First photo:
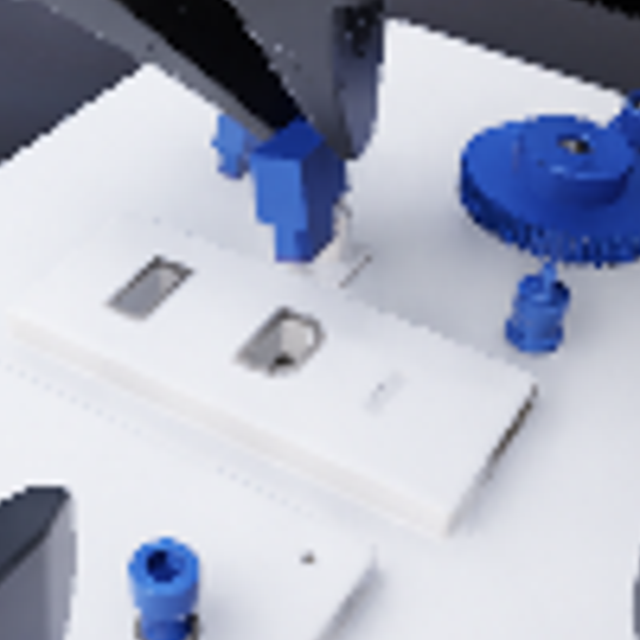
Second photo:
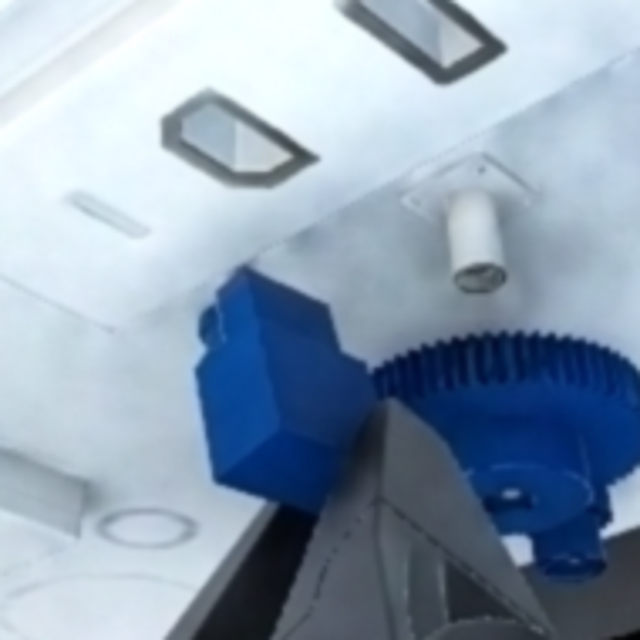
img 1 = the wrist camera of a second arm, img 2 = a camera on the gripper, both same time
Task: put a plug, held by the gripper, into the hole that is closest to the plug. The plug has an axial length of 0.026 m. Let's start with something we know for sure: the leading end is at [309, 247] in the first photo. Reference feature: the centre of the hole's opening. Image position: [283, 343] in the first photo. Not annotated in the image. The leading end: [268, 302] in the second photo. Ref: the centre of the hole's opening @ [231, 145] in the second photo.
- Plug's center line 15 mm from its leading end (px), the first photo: [302, 186]
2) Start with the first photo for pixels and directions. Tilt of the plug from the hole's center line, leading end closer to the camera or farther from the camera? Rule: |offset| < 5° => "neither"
Closer
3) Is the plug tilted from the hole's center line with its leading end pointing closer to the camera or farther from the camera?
Closer
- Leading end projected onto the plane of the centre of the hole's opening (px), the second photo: [269, 171]
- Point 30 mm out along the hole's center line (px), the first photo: [291, 238]
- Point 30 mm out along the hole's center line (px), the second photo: [224, 329]
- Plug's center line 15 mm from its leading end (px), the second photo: [290, 395]
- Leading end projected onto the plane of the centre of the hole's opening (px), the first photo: [302, 324]
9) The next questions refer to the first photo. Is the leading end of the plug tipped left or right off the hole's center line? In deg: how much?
10° right
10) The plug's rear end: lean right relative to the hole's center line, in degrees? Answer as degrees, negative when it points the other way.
-10
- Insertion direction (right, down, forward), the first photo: [-0.03, 0.71, 0.71]
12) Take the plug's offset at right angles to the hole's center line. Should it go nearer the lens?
Yes
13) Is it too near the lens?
No
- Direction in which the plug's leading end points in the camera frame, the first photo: [0.14, 0.81, 0.58]
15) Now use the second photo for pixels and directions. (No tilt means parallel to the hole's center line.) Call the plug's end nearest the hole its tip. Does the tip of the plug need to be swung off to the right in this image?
Yes.
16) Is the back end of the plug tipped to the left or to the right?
right
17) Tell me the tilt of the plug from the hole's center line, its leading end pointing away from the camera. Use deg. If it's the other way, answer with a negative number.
7
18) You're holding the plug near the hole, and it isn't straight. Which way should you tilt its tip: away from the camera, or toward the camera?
toward
